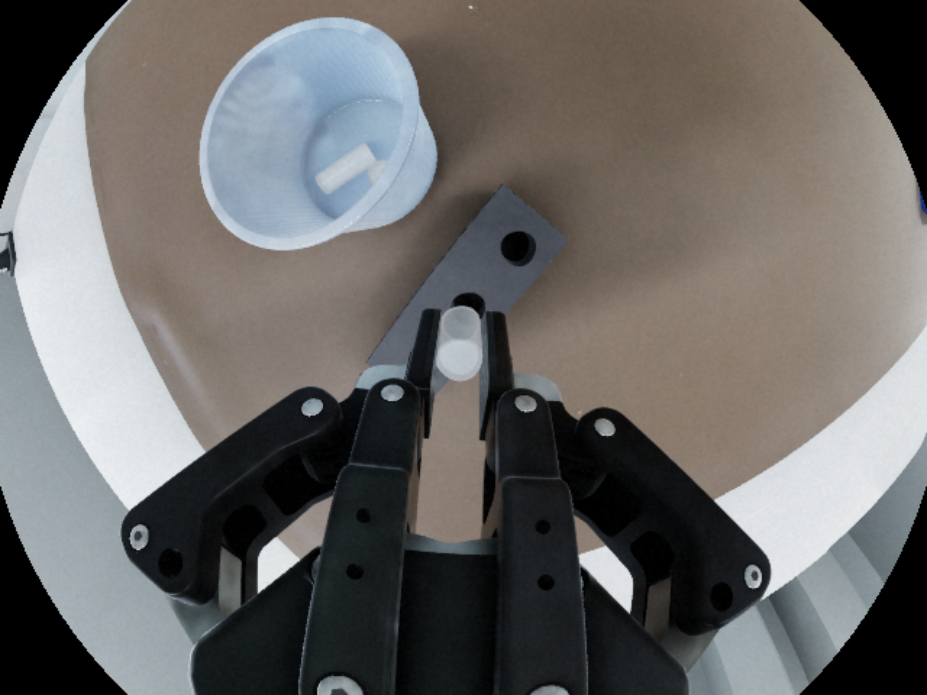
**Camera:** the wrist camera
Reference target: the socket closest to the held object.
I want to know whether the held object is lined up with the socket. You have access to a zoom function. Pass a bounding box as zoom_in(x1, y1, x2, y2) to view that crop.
zoom_in(410, 220, 560, 370)
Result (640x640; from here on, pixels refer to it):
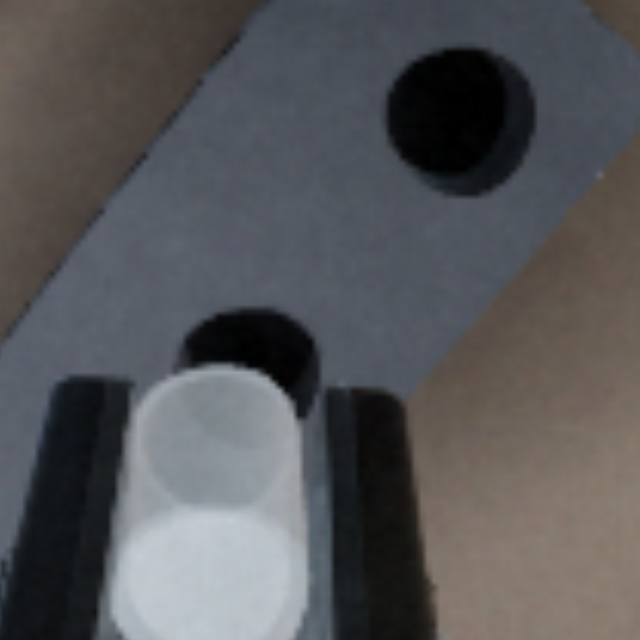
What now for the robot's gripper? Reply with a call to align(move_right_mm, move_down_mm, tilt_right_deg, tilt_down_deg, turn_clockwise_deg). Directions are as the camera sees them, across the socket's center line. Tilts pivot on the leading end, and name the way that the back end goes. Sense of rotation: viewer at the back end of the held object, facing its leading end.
align(2.5, 4.1, -1, 0, 0)
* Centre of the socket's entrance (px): [248, 377]
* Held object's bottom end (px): [215, 444]
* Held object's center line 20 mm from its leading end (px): [211, 522]
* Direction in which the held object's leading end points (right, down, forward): [0.01, -0.38, 0.93]
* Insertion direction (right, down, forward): [0.03, -0.37, 0.93]
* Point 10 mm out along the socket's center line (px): [247, 400]
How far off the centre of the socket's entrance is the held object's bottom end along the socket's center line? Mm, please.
Hard to tell from this far: probably 25 to 43 mm. A closer look would settle it.
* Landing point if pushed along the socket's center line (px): [227, 344]
